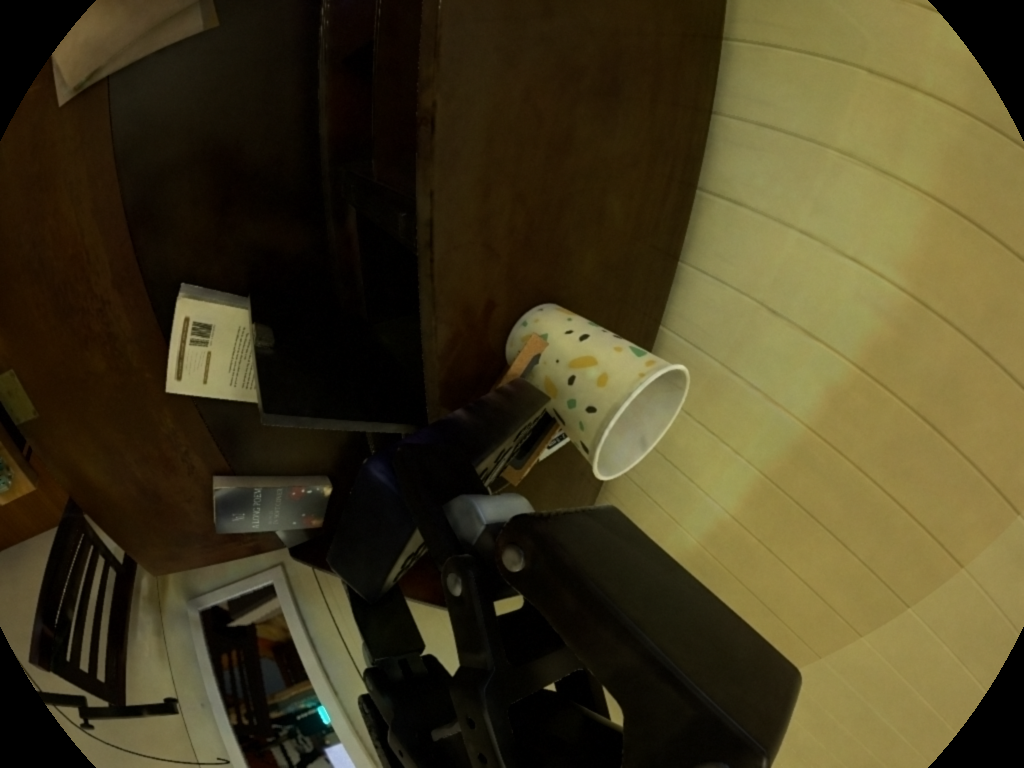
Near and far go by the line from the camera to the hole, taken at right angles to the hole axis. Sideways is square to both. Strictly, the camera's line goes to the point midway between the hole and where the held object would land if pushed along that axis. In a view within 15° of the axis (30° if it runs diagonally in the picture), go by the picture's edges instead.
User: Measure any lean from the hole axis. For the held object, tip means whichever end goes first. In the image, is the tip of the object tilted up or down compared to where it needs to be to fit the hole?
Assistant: up
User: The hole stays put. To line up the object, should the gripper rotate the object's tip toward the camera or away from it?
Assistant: Rotate the tip 5° away from the camera.
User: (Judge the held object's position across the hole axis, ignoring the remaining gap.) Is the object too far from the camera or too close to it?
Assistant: Too far from the camera, by 5 mm.
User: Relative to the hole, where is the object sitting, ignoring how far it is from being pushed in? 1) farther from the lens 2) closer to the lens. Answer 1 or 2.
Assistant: 1
